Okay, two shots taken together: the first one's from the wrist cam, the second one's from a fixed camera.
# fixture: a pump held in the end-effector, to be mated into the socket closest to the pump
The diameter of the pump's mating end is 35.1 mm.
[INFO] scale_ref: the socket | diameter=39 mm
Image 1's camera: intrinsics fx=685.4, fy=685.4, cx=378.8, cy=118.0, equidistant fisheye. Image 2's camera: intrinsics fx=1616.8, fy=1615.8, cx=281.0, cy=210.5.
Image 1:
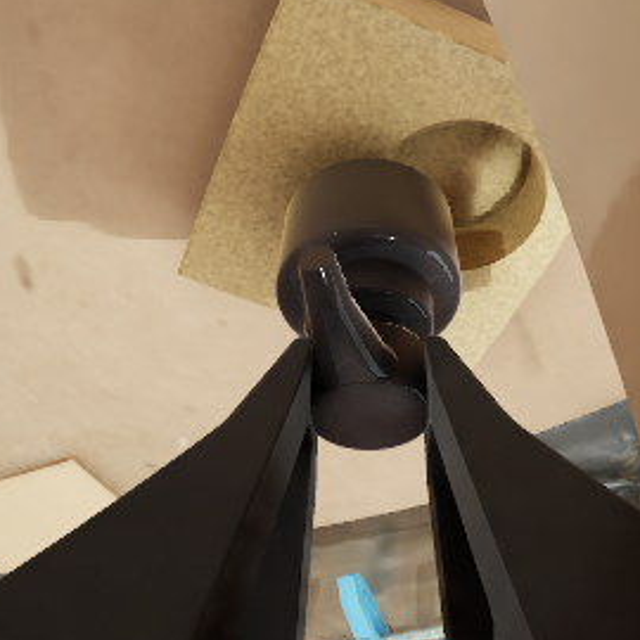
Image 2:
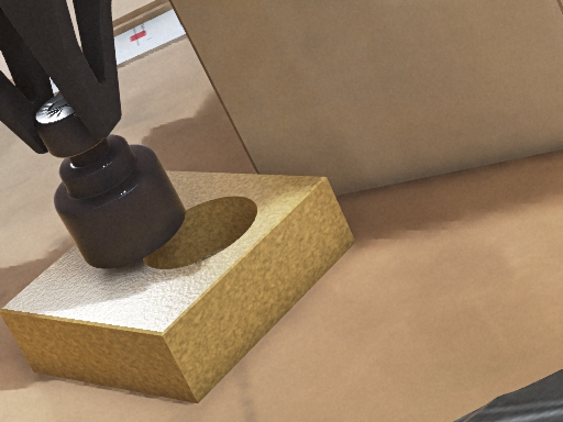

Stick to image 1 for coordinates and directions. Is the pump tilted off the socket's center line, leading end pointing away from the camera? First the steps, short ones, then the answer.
Leading end at (368, 228)
30 mm back along its center line: (368, 332)
If it were straight, that would be at (365, 323)
The difference has a component of 9.3 px away from the camera
At about 4.16 px/mm, that's 9.3 / 4.16 = 2.2 mm
Its back end leans asin(2.2 / 30) = 4° that way, so its leading end points towards the camera
=> no
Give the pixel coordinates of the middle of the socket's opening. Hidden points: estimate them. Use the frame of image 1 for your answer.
(459, 200)
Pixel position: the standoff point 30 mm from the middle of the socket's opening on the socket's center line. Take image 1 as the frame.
(475, 287)
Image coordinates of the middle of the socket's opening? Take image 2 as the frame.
(199, 231)
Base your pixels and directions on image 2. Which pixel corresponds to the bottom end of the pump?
(134, 232)
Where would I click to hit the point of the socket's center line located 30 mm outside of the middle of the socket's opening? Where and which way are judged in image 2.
(159, 151)
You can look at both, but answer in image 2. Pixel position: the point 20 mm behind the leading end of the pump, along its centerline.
(106, 182)
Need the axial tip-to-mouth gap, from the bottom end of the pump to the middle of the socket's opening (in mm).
6.4
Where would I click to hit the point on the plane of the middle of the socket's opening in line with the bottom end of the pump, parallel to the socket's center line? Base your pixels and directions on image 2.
(142, 248)
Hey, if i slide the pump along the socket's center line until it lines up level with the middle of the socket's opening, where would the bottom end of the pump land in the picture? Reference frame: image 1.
(368, 211)
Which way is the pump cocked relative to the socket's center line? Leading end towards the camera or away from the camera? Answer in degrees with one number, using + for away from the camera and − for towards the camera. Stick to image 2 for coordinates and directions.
+4
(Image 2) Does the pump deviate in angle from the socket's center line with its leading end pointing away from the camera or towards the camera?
away
